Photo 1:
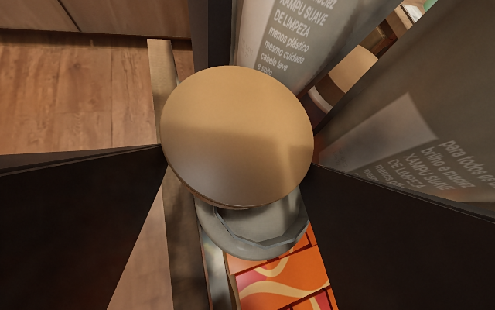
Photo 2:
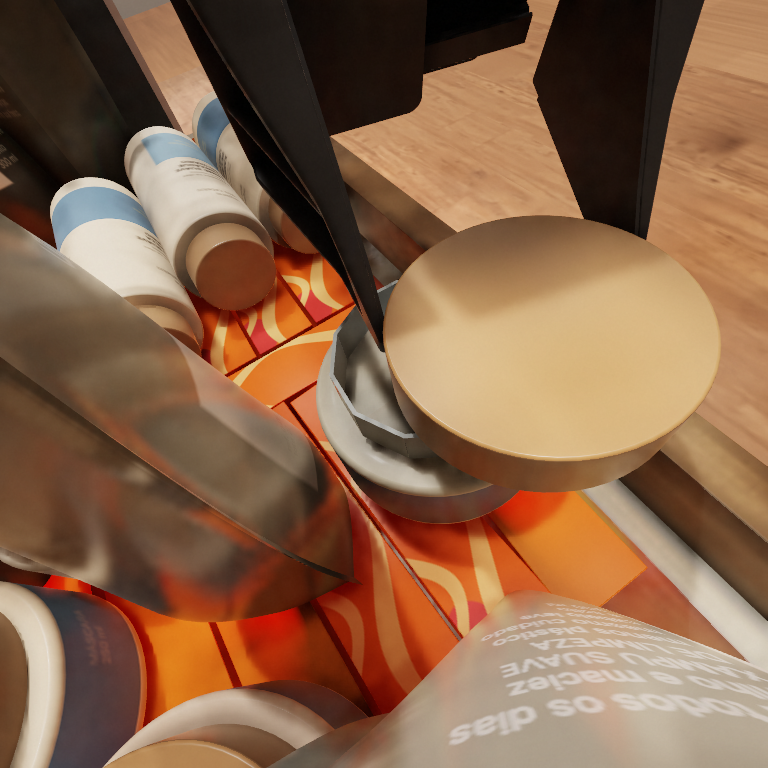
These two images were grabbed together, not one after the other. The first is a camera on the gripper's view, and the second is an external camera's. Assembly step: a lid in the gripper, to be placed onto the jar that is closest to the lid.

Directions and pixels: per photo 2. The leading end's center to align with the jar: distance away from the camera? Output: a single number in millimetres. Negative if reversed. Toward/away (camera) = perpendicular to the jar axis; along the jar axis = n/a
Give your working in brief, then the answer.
Photo 2: leading end at [526, 359], jar at [428, 344]
Photo 1: leading end at [237, 141], jar at [266, 187]
Let g be the gap along the axis, d the offset away from photo 2's camera, and s the offset to the right in photo 2
s ≈ 29.4 mm
In photo 2 it looks -7.2 mm out along the axis: 0.62 g + 0.77 d - 0.14 s = -7.2
In photo 1 it looks -4.9 mm out along the axis: 0.35 g - 0.72 d - 0.6 s = -4.9
Solving: g = 10.6 mm, d = -12.5 mm
Answer: +12.5

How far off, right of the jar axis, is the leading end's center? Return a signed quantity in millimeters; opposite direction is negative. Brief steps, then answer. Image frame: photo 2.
Leading end at [526, 359], jar at [428, 344]
Gap along the axis ≈ 10.7 mm
Pushed straight on, it lands at [521, 380]
Its miss has a component of 94.2 px right
Scale that way ≈ 3.21 px/mm
Offset = 94.2 / 3.21 = 29.3 mm
Answer: +29.3

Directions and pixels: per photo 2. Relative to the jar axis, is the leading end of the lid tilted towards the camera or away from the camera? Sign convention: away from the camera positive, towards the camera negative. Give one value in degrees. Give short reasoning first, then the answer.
If it were straight, the lid would be seen about 37° from end-on
It's seen about 36° from end-on
Its tail end leans 37 - 36 = 1° towards the camera, so its leading end points away from the camera
Answer: +1

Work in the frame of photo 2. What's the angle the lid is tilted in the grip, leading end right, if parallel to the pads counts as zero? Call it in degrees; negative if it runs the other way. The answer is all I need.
+1

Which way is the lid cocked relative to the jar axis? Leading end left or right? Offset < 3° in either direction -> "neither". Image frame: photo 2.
neither

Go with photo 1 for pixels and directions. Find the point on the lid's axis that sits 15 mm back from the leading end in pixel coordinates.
[242, 130]

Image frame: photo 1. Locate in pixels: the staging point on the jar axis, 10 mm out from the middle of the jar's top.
[272, 184]

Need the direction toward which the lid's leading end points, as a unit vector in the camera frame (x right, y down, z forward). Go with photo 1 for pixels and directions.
[-0.23, 0.32, 0.92]

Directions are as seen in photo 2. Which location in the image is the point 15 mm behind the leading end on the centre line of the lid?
[534, 324]

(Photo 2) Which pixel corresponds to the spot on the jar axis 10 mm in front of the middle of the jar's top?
[426, 325]

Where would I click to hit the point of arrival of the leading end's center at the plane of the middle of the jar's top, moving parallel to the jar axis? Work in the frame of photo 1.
[235, 148]

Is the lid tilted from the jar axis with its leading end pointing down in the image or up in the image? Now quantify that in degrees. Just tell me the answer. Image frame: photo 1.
0°
